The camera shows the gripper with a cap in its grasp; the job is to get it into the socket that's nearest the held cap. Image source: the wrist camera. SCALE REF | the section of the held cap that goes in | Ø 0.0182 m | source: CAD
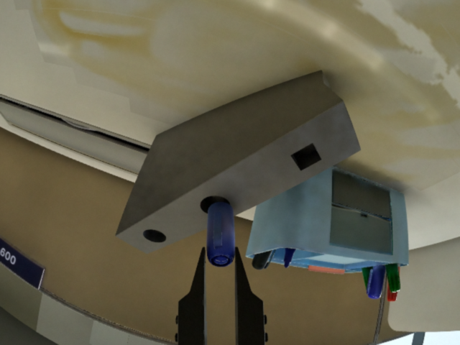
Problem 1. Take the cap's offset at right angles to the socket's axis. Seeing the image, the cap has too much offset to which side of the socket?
The right
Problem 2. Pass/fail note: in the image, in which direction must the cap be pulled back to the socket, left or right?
Left
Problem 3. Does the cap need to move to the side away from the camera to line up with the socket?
No
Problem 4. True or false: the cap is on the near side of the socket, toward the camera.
False
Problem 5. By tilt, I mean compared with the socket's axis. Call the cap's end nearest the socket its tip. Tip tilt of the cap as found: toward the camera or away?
As found, the tip is tilted 10° away from the camera.
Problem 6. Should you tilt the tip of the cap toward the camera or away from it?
toward
